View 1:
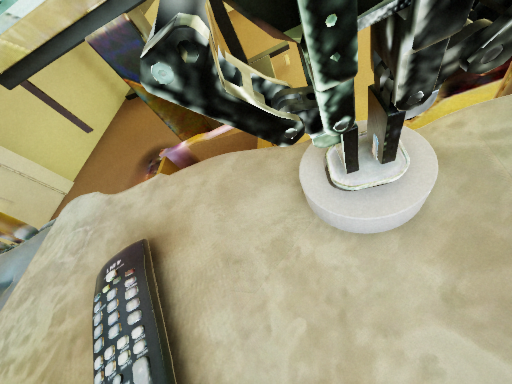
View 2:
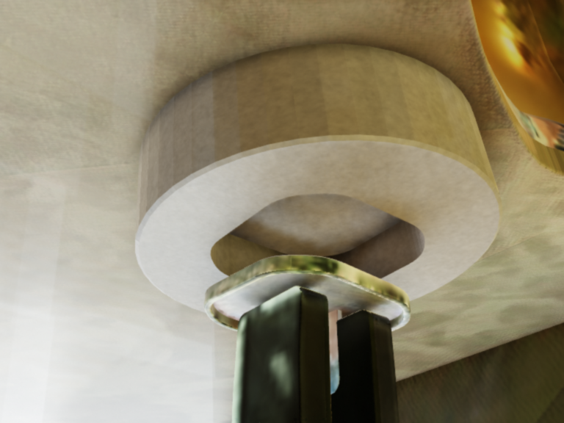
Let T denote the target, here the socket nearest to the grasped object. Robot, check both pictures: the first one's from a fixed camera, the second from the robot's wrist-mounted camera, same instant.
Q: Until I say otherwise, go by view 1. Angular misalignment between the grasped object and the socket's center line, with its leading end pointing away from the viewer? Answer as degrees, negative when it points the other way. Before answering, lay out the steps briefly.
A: If it were straight, the grasped object would be seen about 38° from end-on
It's seen about 33° from end-on
Its rear end leans 38 - 33 = 5° toward the viewer, so its leading end points away from the viewer
=> 5
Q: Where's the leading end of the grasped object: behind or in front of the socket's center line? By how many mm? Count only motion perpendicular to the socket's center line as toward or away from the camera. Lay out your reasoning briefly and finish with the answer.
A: View 1: leading end at (363, 160), socket at (359, 162)
View 2: leading end at (308, 300), socket at (319, 252)
Let g be the gap along the axis, d the offset away from view 1's camera, and s the offset to the right in view 1
s ≈ 2.0 mm
In view 1 it looks 1.5 mm out along the axis: 0.61 g + 0.79 d - 0.01 s = 1.5
In view 2 it looks 9.7 mm out along the axis: 0.88 g - 0.2 d + 0.44 s = 9.7
Solving: g = 8.9 mm, d = -4.9 mm
=> 4.9 mm in front
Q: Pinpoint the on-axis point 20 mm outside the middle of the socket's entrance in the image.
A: (360, 140)
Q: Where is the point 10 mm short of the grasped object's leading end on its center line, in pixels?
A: (363, 150)
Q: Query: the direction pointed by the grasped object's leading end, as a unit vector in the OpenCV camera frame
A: [0.41, 0.42, 0.81]
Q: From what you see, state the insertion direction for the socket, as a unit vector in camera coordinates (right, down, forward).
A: [0.37, 0.51, 0.78]
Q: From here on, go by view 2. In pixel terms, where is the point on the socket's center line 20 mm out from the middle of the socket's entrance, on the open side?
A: (330, 340)
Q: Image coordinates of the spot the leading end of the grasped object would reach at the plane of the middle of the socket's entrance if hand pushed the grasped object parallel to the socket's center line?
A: (303, 263)
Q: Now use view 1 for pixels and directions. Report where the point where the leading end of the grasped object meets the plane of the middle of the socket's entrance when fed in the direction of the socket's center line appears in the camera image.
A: (362, 169)
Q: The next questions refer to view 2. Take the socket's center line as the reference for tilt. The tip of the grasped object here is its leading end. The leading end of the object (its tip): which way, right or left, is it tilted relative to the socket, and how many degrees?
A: Right, 6°
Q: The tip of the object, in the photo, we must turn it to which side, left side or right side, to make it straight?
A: left
